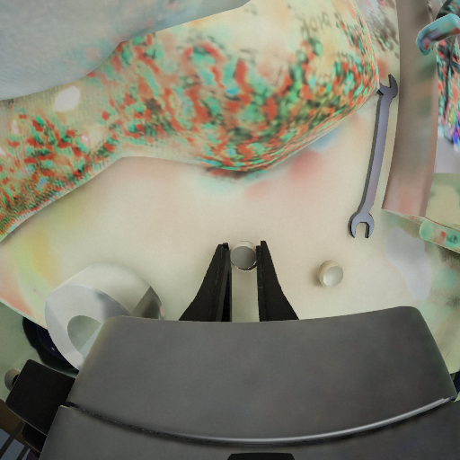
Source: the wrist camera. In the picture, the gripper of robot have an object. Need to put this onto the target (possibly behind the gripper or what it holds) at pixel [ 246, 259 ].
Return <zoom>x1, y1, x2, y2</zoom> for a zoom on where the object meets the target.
<zoom>190, 210, 290, 310</zoom>
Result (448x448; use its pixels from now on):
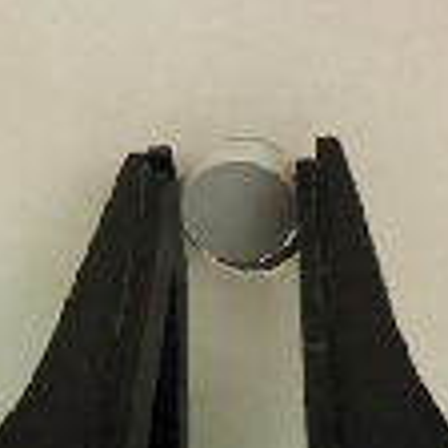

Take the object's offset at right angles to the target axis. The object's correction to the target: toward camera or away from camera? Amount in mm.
Away from camera, 5.3 mm.

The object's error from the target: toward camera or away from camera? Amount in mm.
Toward camera, 5.3 mm.
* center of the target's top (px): [255, 221]
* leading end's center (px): [240, 194]
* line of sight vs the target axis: 18.6 deg
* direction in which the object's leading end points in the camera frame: [0.09, -0.40, 0.91]
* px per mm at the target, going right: 7.6
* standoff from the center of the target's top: 4.4 mm
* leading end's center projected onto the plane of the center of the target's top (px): [238, 184]
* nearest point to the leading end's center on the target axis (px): [257, 231]
